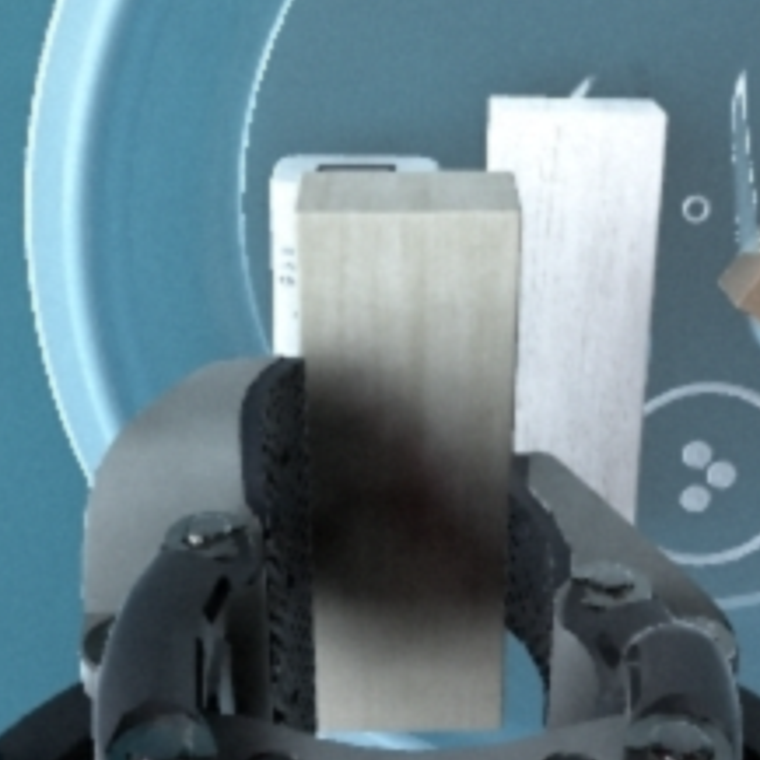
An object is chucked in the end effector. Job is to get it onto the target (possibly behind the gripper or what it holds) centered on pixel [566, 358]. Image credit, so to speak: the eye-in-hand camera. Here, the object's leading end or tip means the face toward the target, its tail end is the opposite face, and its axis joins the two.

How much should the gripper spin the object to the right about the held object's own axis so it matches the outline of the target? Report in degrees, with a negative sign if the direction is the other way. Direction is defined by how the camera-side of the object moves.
+1
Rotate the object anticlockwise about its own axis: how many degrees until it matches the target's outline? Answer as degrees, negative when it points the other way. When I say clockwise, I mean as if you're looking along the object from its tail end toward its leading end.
-1
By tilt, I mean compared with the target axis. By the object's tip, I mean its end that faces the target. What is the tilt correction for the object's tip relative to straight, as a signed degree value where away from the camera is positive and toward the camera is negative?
+9°
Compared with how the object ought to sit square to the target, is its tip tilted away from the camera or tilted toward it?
Toward it
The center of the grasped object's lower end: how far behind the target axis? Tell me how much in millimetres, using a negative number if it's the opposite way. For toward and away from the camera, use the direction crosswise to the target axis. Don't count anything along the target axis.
-5.8
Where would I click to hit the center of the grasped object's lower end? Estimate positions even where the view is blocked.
(407, 442)
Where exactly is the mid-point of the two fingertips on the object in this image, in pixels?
(408, 486)
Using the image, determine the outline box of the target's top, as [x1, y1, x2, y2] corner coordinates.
[473, 108, 670, 582]
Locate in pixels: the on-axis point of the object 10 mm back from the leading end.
(408, 481)
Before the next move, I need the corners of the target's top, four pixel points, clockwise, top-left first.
(493, 108), (670, 112), (632, 582), (473, 579)
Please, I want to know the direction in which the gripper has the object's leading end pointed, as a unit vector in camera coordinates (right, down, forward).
[-0.01, -0.44, 0.90]
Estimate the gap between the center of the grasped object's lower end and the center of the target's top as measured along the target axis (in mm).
37.9 mm
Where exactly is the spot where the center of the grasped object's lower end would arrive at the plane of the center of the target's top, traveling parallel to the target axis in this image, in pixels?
(407, 353)
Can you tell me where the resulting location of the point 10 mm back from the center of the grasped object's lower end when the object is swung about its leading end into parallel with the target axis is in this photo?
(407, 471)
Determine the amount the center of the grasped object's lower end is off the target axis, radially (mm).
28.9 mm
